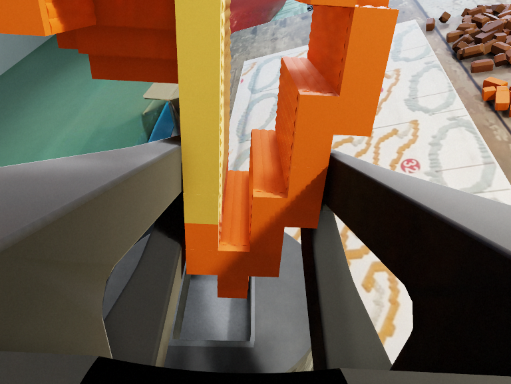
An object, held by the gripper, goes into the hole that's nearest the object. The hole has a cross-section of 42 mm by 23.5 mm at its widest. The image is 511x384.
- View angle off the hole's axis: 39°
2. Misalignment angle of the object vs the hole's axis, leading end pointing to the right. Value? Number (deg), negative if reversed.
-1
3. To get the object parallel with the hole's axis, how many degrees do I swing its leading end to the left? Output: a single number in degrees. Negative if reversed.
-1
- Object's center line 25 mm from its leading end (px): (238, 165)
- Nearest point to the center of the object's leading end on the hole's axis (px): (215, 225)
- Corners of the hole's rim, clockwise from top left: (191, 239), (251, 241), (250, 341), (171, 339)
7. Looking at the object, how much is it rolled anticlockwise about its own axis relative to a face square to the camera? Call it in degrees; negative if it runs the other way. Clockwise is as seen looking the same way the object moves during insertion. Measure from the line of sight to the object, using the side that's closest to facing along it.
-1
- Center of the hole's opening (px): (217, 283)
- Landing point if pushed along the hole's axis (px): (234, 305)
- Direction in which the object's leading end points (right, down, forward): [-0.06, 0.87, 0.49]
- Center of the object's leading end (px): (235, 246)
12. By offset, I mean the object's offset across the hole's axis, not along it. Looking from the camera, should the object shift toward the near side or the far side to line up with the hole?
Far side
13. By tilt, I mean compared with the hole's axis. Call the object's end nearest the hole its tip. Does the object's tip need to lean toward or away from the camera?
It needs to lean away from the camera.
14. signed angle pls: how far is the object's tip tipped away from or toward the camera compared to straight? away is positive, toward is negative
-7°
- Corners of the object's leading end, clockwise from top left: (225, 208), (248, 209), (248, 299), (216, 298)
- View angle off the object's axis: 52°
